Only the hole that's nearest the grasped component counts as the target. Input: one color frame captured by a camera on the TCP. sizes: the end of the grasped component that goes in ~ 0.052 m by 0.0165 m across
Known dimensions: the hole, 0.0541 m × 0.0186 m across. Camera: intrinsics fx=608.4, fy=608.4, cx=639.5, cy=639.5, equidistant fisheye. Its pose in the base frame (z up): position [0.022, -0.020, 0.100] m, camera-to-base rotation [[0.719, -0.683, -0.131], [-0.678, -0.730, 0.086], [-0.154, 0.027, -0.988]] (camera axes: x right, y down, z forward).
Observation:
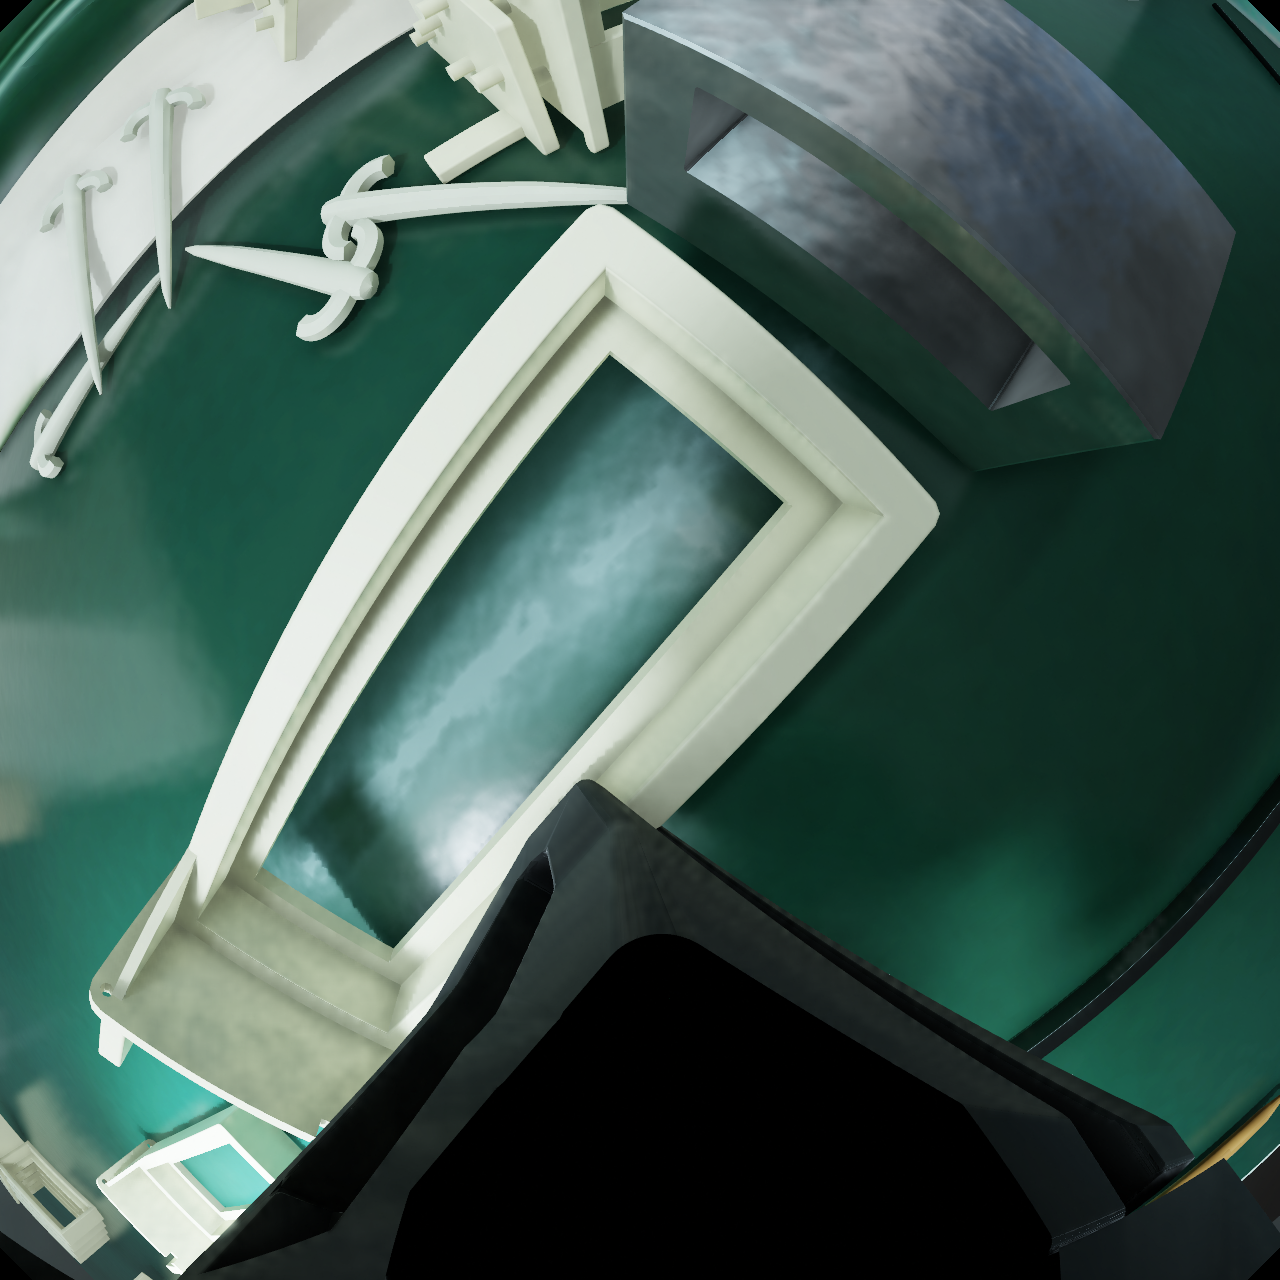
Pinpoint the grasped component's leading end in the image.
(770, 360)
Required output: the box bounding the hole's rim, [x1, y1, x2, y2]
[683, 85, 1071, 411]
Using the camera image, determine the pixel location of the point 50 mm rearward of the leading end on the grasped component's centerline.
(509, 675)
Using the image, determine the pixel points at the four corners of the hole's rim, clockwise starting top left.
(695, 85), (1071, 384), (990, 411), (683, 170)
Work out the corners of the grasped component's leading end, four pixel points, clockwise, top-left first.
(599, 196), (946, 512), (885, 495), (599, 242)
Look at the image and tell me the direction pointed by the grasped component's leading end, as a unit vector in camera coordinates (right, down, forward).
[0.64, -0.74, -0.22]
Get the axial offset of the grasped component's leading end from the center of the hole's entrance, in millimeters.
19.2 mm
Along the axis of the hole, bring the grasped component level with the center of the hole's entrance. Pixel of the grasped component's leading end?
(854, 258)
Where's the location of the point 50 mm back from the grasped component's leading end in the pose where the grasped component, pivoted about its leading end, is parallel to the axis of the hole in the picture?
(512, 697)
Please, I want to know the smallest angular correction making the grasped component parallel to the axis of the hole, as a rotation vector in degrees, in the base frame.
[-1, 5, 4]
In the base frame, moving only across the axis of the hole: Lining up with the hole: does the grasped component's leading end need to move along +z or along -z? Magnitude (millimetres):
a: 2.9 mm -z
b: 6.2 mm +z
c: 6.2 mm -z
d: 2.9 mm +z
d
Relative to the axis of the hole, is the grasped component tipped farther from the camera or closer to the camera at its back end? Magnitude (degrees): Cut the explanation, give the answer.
Farther, 6.2 deg
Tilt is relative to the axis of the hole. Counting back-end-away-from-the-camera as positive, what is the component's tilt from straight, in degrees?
6.2 degrees
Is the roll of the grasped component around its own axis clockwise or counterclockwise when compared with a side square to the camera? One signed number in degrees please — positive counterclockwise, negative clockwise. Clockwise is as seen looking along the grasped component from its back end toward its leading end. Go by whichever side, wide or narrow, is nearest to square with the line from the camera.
-7.7
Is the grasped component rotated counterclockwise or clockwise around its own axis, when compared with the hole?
Clockwise
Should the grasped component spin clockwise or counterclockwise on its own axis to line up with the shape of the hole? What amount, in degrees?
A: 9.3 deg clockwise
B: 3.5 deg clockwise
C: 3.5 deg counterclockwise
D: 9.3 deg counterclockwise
D
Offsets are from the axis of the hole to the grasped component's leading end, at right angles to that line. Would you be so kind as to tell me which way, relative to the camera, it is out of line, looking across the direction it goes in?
Away from the camera
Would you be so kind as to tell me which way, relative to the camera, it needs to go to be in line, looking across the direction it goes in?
Toward the camera
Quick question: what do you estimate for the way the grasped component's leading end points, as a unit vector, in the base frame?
[0.99, 0.09, 0.10]
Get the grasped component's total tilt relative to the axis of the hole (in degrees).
6.6 deg
